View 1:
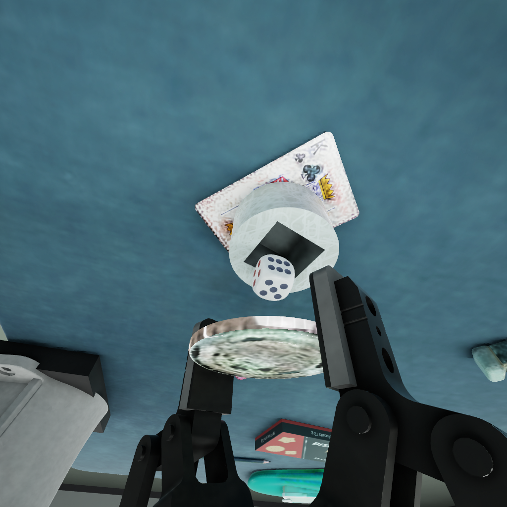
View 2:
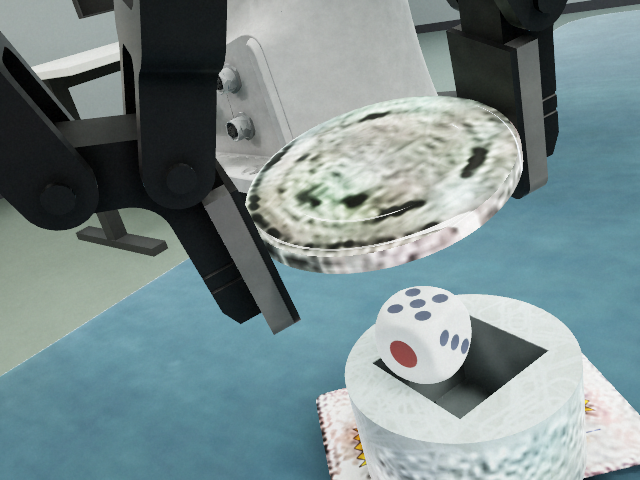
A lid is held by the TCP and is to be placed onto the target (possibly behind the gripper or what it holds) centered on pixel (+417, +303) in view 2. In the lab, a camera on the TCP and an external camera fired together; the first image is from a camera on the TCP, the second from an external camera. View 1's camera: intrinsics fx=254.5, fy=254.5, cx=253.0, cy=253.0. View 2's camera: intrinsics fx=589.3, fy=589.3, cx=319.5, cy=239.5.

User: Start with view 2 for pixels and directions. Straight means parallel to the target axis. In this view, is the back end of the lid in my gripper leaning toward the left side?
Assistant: Yes
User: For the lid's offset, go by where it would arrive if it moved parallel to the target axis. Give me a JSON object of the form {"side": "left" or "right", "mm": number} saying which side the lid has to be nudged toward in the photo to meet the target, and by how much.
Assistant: {"side": "right", "mm": 3.3}
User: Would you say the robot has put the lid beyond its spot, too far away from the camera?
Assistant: Yes
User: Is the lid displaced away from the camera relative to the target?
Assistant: Yes
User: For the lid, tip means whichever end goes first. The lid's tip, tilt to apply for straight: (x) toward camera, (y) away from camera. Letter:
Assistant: x
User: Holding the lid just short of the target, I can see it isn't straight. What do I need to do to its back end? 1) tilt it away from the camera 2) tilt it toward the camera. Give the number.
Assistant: 1
